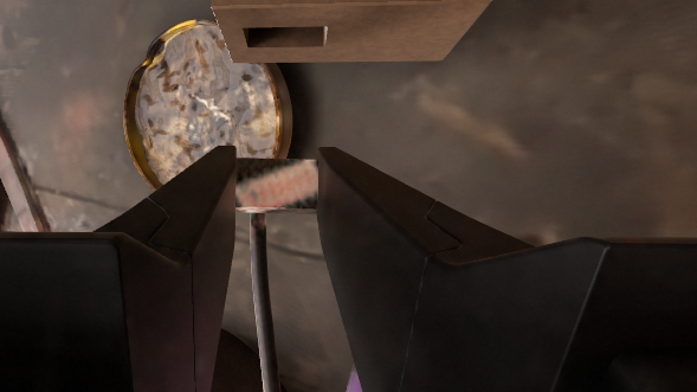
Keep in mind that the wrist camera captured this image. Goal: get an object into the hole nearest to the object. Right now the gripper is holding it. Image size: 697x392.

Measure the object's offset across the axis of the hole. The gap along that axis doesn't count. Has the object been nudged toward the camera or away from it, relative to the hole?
Toward it
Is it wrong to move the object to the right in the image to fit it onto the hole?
No
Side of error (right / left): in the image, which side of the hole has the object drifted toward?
Left
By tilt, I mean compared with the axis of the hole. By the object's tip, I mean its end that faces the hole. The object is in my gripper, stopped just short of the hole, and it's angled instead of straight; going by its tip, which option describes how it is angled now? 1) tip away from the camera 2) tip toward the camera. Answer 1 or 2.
1
